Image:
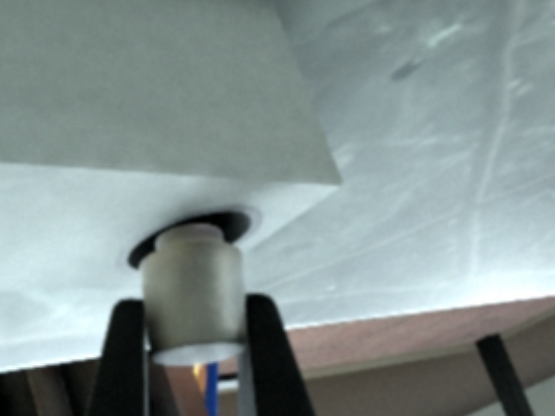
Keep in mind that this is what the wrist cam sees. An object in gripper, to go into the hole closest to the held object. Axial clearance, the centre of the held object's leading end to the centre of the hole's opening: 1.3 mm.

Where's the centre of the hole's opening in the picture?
(189, 242)
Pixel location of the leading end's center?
(188, 234)
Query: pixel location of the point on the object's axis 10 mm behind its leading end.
(198, 315)
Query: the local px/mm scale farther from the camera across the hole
2.7
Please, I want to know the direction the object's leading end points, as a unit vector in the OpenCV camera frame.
[-0.11, -0.96, 0.26]
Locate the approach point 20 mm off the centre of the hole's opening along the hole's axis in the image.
(240, 392)
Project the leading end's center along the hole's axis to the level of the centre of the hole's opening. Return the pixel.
(185, 224)
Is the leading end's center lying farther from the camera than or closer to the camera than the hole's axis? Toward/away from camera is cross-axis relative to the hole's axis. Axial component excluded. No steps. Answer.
Closer
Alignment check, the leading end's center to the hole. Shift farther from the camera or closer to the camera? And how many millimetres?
Farther, 6.4 mm
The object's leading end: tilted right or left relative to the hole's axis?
Right
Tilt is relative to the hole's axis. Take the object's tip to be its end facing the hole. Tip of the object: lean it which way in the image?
Left
